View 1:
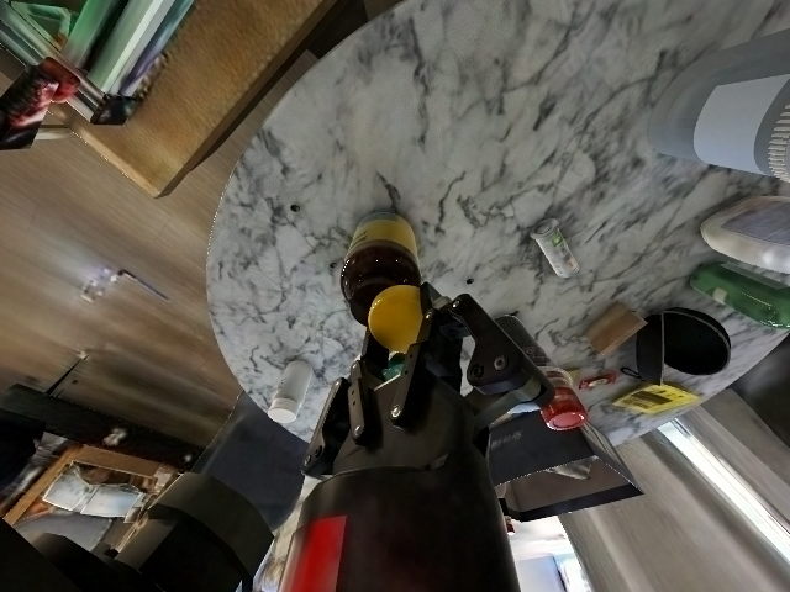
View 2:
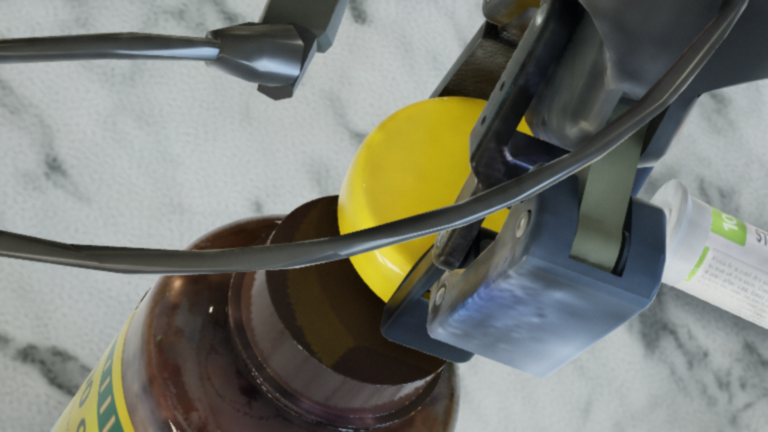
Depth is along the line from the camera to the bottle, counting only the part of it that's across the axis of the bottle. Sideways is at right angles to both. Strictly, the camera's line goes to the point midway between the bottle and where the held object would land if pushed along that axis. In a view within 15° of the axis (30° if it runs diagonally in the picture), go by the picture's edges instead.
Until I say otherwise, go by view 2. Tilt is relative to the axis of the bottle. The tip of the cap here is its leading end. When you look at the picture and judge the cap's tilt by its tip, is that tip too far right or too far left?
The tip is too far right.
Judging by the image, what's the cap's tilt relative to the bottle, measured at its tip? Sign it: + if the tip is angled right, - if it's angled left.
7°
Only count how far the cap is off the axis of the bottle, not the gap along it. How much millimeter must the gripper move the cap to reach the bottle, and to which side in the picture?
7 mm to the left
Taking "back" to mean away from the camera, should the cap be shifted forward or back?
forward
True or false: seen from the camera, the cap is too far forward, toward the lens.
False
